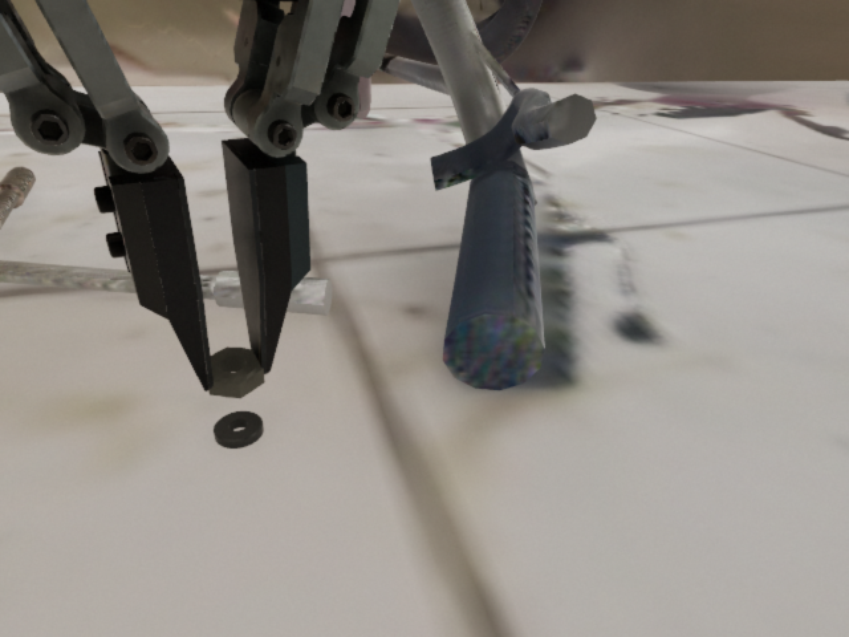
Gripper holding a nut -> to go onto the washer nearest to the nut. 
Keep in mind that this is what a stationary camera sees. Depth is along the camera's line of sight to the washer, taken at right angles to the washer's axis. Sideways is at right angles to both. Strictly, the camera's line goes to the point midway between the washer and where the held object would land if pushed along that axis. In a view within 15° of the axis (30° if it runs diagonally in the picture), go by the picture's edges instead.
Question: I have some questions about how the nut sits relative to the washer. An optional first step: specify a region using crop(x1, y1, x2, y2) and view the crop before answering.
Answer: crop(160, 340, 300, 480)
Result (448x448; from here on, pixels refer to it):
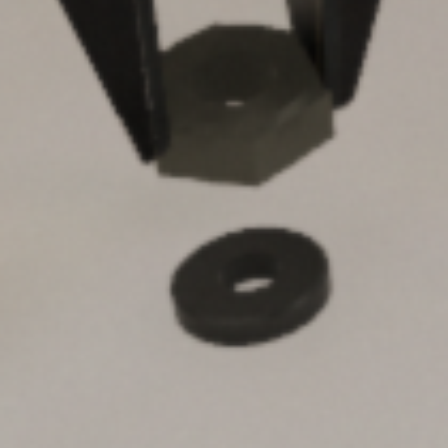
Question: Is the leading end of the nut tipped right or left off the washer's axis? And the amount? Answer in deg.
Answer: left, 1 degree
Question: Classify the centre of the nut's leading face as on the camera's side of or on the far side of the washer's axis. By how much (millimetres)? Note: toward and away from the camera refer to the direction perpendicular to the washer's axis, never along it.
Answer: far side, 2.9 mm
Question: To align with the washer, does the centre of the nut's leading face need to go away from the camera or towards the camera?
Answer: towards
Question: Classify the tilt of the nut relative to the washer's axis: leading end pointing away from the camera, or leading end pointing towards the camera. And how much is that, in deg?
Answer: away, 7 degrees
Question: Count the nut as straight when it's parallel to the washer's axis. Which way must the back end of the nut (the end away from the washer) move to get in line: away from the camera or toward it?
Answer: Away from the camera
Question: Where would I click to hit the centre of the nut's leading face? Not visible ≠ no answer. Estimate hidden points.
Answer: [239, 132]
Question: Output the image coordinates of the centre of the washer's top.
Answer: [249, 271]
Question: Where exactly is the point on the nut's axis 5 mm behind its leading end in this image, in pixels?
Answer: [233, 86]
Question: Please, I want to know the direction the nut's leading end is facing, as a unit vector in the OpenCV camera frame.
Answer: [-0.09, 0.82, 0.57]
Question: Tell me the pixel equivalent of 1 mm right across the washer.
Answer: 12.5
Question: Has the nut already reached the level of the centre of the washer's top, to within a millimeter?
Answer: no
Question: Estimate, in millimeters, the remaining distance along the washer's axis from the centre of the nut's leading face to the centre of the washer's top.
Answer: 12.4 mm
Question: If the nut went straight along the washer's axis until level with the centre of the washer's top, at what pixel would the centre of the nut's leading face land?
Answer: [258, 248]
